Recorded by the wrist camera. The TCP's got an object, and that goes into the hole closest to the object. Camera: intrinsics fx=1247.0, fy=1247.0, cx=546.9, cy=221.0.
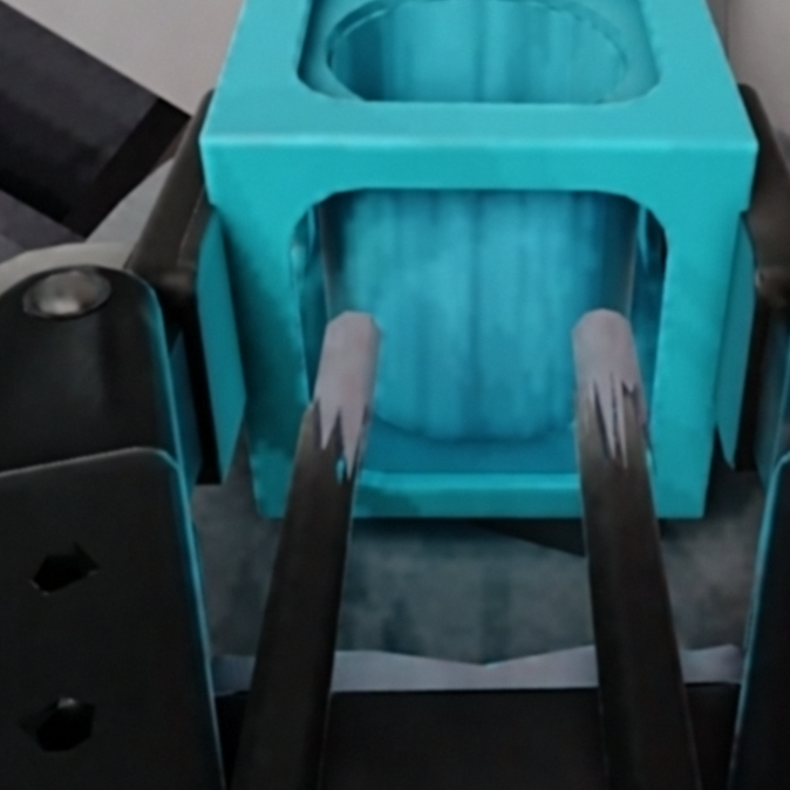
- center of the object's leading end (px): (479, 369)
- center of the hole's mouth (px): (507, 357)
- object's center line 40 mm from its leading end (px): (477, 59)
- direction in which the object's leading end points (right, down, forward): [-0.03, 0.82, 0.58]
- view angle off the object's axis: 48°
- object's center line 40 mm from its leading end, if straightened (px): (476, 109)
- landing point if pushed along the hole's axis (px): (479, 407)
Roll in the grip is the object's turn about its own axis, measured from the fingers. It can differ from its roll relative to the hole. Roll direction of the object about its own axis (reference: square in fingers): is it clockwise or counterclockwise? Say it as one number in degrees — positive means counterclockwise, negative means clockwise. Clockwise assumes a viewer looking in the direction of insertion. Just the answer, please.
1
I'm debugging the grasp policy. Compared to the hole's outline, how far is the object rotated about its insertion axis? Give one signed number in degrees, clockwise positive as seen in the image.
-18°
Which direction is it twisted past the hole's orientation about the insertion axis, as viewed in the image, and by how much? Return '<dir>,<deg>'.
counterclockwise,18
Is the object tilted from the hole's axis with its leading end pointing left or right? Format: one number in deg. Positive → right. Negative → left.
0
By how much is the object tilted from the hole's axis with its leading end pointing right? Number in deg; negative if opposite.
0
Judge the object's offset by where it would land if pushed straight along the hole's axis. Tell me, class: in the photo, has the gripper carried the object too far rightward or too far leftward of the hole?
It has carried it too far leftward.
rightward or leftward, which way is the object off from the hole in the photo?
leftward
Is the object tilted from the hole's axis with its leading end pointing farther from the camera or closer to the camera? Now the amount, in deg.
closer, 12°
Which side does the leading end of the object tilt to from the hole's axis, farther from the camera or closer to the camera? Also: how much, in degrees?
closer, 12°
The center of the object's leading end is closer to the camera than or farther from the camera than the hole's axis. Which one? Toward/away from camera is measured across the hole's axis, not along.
closer
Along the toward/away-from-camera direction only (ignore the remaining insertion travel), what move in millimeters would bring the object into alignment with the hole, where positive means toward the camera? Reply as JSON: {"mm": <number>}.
{"mm": -7.5}
